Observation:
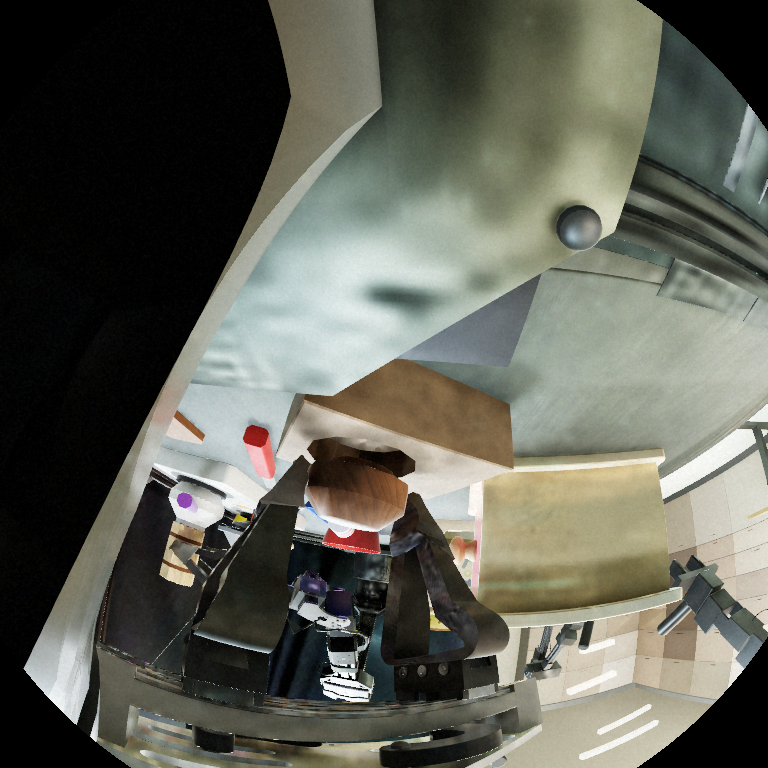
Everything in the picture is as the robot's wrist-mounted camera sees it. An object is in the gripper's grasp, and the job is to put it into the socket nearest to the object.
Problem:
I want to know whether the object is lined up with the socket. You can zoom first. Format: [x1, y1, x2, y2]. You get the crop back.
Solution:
[270, 380, 450, 560]
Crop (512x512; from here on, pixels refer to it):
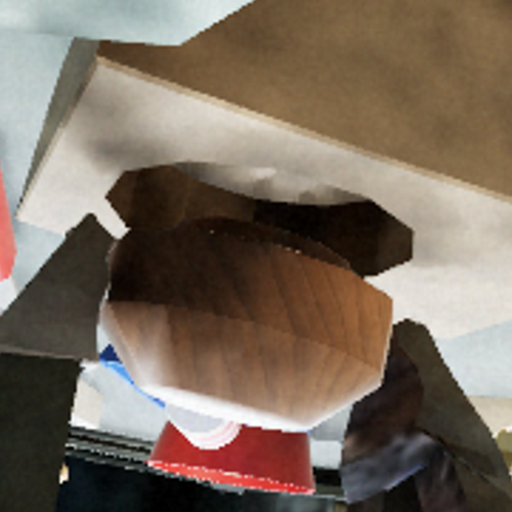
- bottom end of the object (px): (261, 253)
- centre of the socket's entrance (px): (259, 230)
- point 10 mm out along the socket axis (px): (248, 290)
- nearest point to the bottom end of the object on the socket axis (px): (255, 253)
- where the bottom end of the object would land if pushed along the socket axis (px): (265, 230)
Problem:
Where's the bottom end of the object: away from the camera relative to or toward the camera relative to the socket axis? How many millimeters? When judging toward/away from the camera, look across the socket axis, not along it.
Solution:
0 mm
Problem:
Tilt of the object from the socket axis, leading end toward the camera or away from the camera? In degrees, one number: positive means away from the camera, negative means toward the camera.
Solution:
-1
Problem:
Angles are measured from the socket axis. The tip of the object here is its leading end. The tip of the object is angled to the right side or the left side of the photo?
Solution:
It is angled to the right side.
